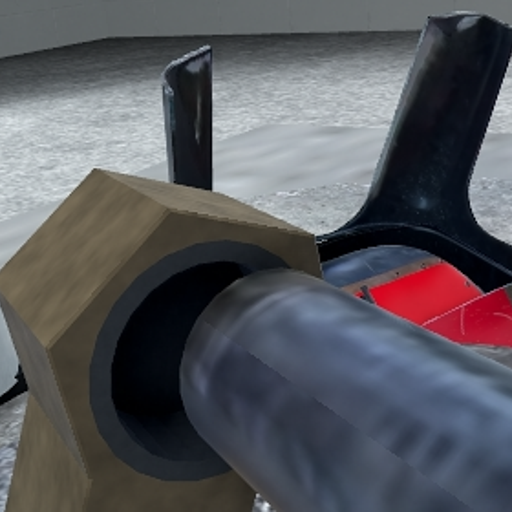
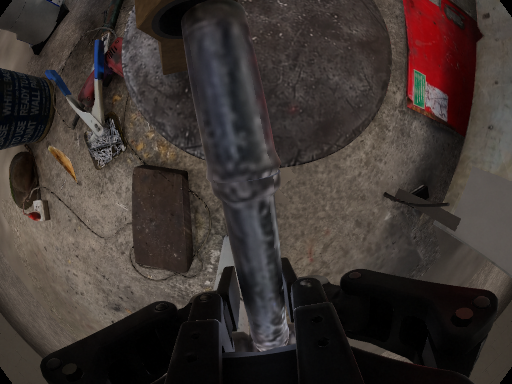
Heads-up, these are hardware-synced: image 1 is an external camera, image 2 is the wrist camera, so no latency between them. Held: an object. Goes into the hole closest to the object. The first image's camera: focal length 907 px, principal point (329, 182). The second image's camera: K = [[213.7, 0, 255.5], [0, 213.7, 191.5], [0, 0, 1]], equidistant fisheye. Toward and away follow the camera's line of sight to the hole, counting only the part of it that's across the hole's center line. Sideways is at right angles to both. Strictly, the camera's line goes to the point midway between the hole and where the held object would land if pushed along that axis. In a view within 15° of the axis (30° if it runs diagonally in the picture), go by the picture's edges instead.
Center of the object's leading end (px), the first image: (269, 362)
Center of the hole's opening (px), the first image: (211, 362)
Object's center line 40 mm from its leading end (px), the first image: (424, 468)
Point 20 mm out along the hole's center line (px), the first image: (274, 415)
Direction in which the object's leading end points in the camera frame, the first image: [-0.51, -0.14, 0.85]
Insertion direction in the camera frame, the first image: [-0.52, -0.18, 0.83]
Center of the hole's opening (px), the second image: (192, 19)
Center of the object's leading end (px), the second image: (213, 18)
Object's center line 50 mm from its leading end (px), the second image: (233, 117)
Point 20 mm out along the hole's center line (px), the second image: (199, 55)
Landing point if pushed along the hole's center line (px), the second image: (212, 16)
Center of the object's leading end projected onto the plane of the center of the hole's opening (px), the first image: (266, 360)

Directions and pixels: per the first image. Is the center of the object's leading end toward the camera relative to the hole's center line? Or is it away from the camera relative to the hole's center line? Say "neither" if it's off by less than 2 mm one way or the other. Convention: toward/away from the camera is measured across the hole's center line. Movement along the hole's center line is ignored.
Away

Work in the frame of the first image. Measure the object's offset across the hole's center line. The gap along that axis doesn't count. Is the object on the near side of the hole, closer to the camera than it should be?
No

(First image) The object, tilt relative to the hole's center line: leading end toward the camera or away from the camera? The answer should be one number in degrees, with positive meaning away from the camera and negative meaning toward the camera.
2

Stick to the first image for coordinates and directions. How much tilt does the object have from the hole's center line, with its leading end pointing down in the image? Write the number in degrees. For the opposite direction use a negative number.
1

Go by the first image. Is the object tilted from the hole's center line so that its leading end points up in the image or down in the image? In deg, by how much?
Down, 1°
